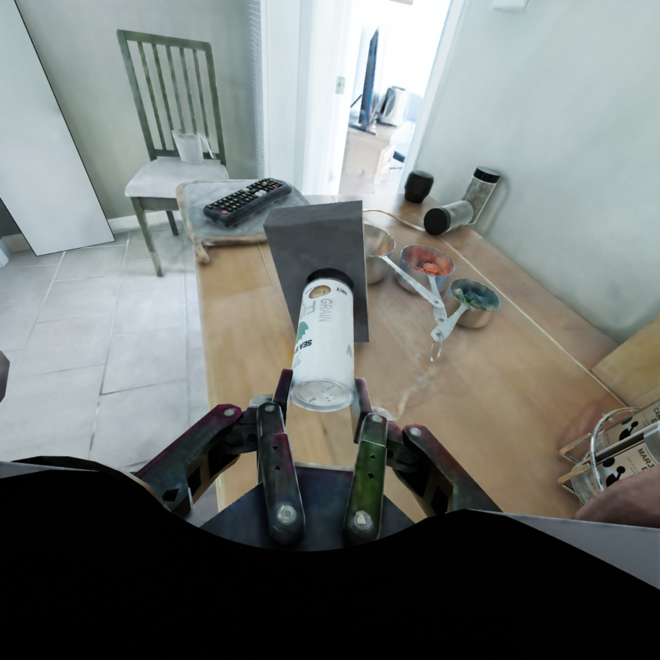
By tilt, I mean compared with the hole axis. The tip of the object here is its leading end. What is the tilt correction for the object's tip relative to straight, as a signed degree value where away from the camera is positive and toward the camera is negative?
+3°

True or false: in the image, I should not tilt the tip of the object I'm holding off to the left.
True
